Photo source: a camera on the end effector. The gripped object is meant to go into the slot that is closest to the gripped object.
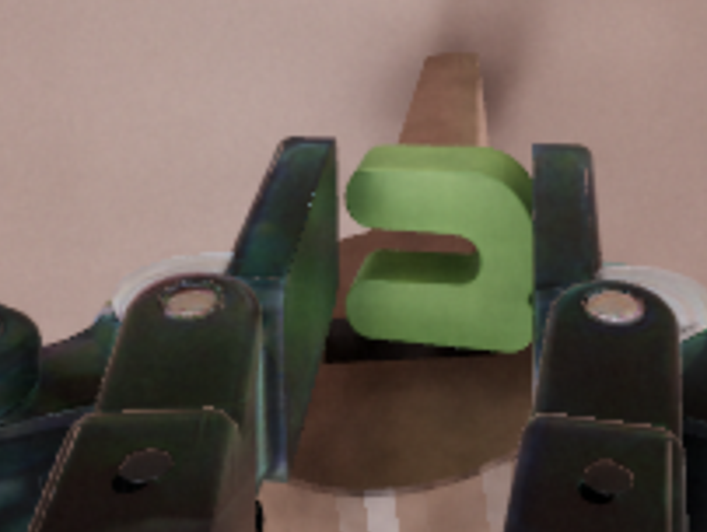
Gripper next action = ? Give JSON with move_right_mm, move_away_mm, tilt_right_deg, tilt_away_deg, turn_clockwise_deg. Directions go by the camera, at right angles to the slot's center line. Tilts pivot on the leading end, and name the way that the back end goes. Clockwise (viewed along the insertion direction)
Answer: {"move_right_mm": -6.1, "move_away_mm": 8.3, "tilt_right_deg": -5, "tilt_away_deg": -8, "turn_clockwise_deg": -5}
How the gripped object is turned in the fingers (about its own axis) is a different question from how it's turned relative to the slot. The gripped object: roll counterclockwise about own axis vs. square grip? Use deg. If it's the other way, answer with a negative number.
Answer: -7
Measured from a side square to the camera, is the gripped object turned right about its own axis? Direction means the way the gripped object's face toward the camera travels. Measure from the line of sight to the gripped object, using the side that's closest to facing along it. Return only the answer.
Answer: No
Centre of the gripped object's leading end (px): (450,332)
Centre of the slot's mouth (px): (404,336)
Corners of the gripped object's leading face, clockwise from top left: (376,312), (537,318), (530,354), (361,347)
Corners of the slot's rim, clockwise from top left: (318,318), (499,308), (496,355), (305,364)
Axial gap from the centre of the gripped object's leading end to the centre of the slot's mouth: 5.7 mm
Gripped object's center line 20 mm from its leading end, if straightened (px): (433,195)
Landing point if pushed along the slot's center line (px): (455,370)
